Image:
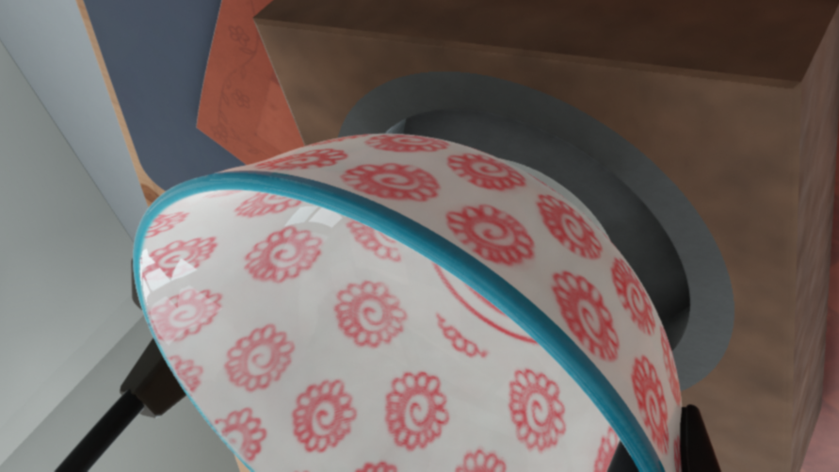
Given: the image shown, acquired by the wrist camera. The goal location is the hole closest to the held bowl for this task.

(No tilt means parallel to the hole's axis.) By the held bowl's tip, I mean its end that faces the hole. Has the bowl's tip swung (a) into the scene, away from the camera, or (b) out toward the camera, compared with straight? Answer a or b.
a
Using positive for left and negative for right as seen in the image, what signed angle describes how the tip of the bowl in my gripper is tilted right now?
-2°
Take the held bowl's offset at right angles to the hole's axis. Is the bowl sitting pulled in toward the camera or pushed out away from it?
Pulled in toward the camera, 9.1 mm.
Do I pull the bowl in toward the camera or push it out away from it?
Push it out away from the camera, 9.1 mm.
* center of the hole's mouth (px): [516, 253]
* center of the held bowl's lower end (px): [519, 245]
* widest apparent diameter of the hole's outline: 361 px
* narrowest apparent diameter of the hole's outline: 210 px
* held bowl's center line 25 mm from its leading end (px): [463, 319]
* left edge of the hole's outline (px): [370, 156]
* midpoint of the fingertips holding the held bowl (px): [670, 433]
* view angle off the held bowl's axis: 51°
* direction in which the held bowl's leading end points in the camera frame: [0.52, -0.59, 0.62]
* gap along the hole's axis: 0.0042 m
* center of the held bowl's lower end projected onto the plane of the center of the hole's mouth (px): [527, 233]
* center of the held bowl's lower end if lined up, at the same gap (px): [508, 265]
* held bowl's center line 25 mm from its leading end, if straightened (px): [465, 325]
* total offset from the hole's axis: 0.0091 m
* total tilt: 4°
